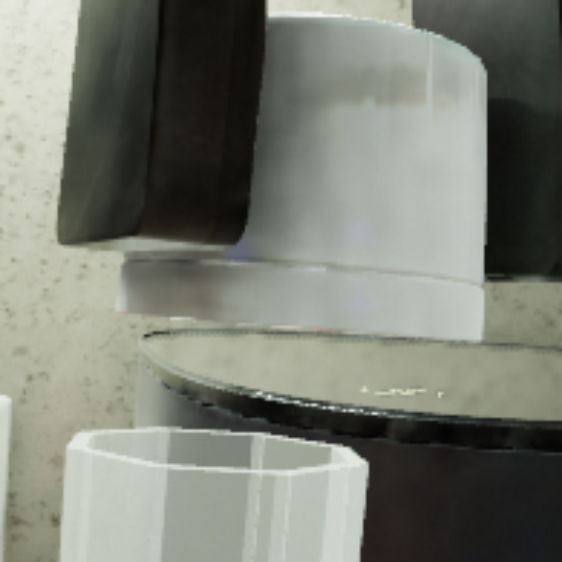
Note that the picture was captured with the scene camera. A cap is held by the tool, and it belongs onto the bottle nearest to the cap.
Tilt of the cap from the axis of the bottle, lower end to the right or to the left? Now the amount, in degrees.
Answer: 1° left
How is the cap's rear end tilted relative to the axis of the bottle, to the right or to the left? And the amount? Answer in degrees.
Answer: 1° right
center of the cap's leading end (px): [299, 328]
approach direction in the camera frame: [-0.05, 1.00, 0.00]
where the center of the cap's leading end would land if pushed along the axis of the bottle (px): [291, 447]
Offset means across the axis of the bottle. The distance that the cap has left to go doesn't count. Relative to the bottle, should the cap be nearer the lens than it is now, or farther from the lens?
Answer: Nearer
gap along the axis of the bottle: 10.0 mm
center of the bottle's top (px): [217, 448]
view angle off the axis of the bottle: 82°
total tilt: 1°
